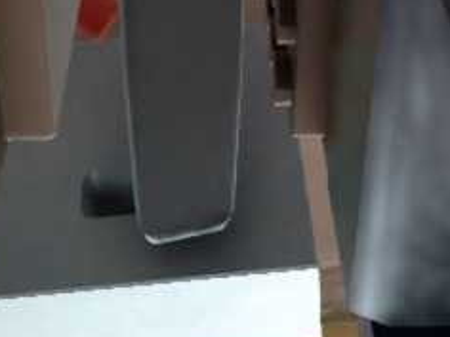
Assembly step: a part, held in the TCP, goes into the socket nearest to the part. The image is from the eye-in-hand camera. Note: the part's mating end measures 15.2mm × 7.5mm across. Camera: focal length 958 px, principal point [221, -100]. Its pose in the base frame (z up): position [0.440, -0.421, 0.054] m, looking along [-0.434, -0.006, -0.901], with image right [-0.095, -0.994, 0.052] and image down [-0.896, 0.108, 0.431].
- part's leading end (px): [184, 220]
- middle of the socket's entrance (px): [131, 190]
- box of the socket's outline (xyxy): [79, 162, 183, 219]
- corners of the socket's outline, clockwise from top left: [82, 172], [181, 162], [183, 209], [79, 219]
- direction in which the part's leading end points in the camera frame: [-0.02, 0.79, 0.62]
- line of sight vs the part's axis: 33 deg
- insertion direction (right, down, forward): [0.08, 0.79, 0.61]
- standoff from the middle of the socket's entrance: 3 mm
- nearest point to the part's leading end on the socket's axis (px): [129, 180]
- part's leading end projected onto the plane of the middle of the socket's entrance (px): [186, 230]
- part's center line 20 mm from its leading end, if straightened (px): [170, 140]
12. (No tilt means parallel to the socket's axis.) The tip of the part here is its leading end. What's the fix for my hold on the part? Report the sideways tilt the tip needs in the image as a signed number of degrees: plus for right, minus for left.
5°
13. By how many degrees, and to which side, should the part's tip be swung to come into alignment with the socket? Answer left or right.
5 degrees, right
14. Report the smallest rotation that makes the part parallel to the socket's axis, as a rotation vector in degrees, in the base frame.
[-1, 1, 5]
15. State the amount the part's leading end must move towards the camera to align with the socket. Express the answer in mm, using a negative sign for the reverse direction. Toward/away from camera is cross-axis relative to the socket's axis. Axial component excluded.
-10
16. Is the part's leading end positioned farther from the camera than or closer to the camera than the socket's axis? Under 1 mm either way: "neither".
closer
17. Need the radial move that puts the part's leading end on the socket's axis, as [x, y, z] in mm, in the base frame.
[1.8, 8.8, -8.7]
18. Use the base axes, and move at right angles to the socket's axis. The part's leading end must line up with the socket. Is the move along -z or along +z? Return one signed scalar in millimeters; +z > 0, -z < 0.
-9
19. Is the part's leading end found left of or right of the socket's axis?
right
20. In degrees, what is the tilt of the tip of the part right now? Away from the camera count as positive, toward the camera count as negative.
+2°
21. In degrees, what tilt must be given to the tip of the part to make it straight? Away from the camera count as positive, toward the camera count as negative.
-2°
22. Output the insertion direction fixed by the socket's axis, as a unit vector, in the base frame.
[-0.98, 0.00, -0.20]
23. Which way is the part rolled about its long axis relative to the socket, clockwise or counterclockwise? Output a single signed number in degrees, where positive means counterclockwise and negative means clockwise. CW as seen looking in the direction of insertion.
10
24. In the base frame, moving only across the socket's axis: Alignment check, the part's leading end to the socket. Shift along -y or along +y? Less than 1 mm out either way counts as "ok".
+y
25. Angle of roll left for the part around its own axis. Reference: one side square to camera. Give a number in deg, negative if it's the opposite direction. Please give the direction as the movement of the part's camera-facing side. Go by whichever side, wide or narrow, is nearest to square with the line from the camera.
-11
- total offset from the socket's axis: 13 mm
